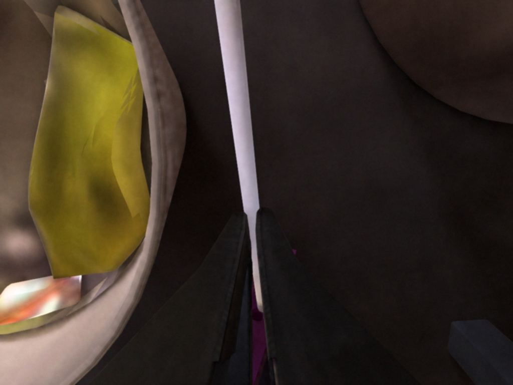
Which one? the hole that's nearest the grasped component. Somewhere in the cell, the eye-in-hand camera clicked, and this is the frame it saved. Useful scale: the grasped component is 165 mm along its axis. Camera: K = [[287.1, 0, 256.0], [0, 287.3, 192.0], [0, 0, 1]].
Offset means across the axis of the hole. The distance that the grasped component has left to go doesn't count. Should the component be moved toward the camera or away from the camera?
toward the camera
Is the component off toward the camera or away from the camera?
away from the camera
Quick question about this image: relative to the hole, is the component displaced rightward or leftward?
It's displaced rightward.
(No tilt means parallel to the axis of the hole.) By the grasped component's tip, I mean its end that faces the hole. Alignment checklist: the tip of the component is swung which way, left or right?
right
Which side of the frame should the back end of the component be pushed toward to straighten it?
Right
